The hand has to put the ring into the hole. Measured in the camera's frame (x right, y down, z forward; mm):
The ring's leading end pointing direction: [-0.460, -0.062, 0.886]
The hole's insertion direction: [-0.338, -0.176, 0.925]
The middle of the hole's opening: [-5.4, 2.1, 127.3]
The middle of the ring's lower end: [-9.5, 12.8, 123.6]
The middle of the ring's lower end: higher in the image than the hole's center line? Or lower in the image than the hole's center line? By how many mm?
Lower, 10 mm
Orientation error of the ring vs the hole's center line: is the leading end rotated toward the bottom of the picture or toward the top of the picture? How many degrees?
Down, 6 degrees
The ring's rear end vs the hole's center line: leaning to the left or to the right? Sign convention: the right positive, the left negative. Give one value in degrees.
8
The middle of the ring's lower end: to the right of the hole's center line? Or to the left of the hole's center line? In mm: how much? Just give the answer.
Left, 6 mm
